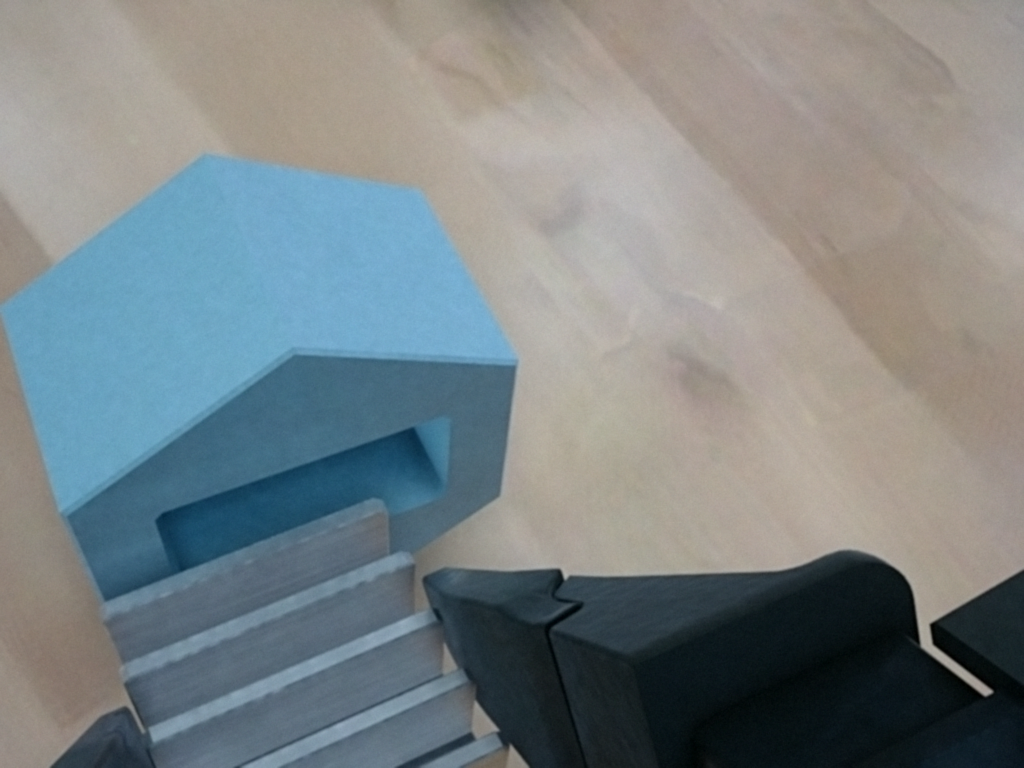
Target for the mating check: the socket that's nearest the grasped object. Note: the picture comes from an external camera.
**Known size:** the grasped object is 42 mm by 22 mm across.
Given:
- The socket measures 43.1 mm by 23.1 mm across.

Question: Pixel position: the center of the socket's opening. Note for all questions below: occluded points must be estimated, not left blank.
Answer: [312, 505]
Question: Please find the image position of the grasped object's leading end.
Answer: [252, 584]
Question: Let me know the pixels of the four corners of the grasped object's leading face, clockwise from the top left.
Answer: [95, 604], [381, 493], [384, 567], [126, 673]
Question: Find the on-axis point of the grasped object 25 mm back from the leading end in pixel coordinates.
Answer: [315, 730]
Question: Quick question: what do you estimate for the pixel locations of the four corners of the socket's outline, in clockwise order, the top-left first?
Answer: [153, 515], [450, 413], [446, 496], [179, 593]
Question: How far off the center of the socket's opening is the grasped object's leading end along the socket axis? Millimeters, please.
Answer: 3.5 mm
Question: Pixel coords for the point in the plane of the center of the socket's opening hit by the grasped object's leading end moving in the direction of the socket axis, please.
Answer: [245, 565]
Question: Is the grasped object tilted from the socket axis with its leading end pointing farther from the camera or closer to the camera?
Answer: Farther
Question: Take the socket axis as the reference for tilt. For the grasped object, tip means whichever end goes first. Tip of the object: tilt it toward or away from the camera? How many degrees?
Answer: Toward, 2°
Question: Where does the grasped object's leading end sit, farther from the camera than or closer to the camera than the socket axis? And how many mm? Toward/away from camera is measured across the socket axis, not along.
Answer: Farther, 9.1 mm
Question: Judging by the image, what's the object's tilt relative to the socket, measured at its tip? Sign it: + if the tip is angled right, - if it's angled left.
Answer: -2°
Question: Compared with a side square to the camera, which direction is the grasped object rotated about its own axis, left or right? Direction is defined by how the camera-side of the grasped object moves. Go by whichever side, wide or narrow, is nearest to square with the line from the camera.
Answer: Right
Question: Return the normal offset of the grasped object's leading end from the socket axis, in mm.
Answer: 15.3 mm
